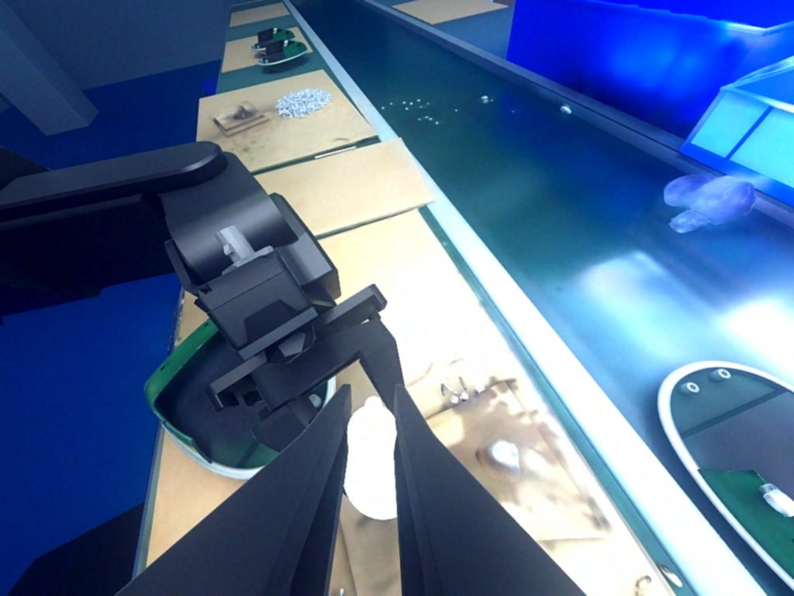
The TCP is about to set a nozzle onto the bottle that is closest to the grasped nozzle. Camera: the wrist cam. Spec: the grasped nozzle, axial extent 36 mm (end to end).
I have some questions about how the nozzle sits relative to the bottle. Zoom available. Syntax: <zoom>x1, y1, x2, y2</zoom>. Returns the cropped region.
<zoom>310, 360, 440, 490</zoom>
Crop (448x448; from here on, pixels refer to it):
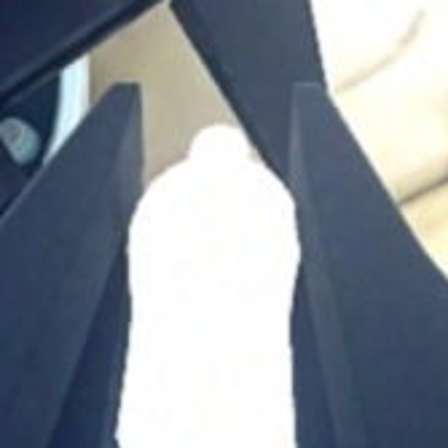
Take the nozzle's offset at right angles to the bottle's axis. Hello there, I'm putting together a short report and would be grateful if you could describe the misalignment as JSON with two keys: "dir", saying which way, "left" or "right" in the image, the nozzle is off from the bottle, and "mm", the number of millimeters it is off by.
{"dir": "right", "mm": 3}
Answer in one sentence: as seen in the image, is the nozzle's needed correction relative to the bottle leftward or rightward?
Its needed correction is leftward.
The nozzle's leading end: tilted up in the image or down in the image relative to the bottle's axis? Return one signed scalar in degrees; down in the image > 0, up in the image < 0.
11.3
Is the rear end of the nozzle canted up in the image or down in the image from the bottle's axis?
up
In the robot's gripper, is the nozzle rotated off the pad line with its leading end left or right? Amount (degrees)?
left, 0.1°
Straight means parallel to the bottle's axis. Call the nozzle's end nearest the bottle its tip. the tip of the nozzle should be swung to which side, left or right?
right
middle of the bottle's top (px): (226, 341)
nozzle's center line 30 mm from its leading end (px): (209, 175)
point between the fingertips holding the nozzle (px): (217, 127)
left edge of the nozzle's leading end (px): (132, 301)
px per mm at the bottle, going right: 7.5
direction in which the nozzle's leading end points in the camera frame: [-0.05, 0.74, 0.68]
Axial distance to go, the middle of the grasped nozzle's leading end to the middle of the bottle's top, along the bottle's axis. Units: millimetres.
Can't tell exactly from nearly end-on: probably 15 to 31 mm. A side view would settle it.
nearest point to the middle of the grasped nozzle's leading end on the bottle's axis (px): (182, 308)
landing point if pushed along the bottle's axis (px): (251, 338)
